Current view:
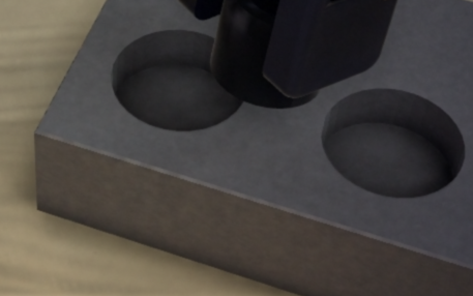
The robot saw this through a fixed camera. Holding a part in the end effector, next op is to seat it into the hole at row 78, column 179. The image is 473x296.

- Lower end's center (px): [266, 70]
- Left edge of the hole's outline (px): [111, 70]
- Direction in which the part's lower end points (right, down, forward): [-0.11, 0.74, 0.66]
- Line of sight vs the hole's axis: 42°
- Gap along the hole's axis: 13.2 mm
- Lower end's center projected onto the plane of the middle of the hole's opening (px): [259, 117]
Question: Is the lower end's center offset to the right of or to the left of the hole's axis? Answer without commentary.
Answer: Right
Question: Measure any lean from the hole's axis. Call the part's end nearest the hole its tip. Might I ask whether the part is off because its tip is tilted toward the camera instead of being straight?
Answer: Yes
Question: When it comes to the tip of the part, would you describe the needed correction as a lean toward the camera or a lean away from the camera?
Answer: Away
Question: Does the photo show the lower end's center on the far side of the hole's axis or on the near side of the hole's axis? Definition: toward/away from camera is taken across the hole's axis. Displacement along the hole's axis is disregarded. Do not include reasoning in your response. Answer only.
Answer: Near side
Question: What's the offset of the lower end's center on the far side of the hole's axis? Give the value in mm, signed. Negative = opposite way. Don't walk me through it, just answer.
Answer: -7.3
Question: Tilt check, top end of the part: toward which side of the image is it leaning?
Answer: Right
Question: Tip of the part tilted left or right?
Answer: Left
